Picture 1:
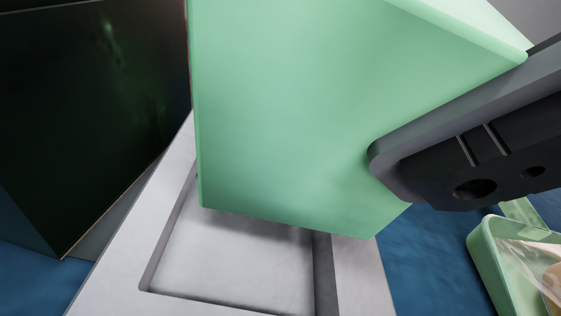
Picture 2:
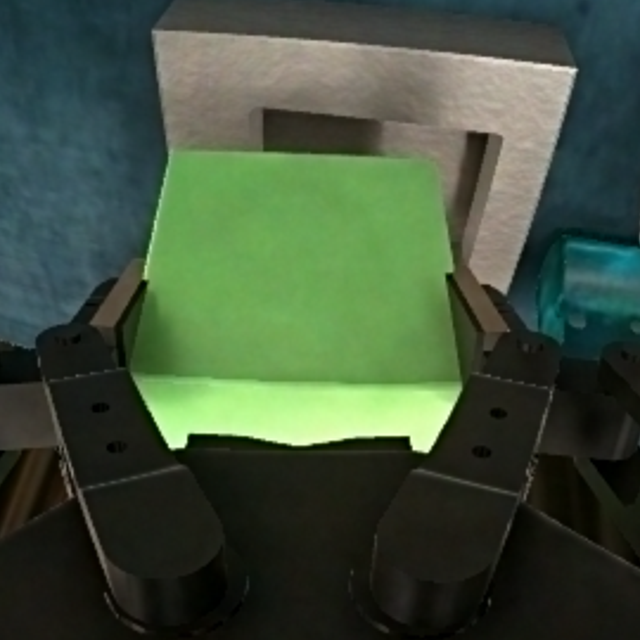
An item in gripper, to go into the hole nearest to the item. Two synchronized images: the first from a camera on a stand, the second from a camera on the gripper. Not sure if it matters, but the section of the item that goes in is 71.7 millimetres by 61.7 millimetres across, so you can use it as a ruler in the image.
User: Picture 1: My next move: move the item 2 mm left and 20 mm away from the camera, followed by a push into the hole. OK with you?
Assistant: Not yet. That move goes the wrong way. Swing the item's back end 4° right and 7° away from the camera, pivoting on its leading end. Shift the item 2 mm left and 20 mm towards the camera. Then guide it straight in.
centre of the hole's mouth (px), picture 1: (259, 210)
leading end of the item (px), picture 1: (291, 152)
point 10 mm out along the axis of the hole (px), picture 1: (265, 195)
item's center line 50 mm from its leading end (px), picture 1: (334, 37)
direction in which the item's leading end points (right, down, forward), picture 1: [-0.22, 0.66, 0.71]
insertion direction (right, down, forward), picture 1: [-0.32, 0.71, 0.63]
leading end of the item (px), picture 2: (300, 225)
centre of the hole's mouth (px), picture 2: (367, 204)
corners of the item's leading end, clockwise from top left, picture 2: (168, 144), (436, 156), (405, 288), (193, 277)
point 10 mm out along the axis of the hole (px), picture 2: (364, 225)
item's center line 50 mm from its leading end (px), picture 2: (289, 378)
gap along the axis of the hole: 20 mm
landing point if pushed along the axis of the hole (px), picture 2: (309, 182)
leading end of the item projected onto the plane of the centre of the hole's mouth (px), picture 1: (277, 182)
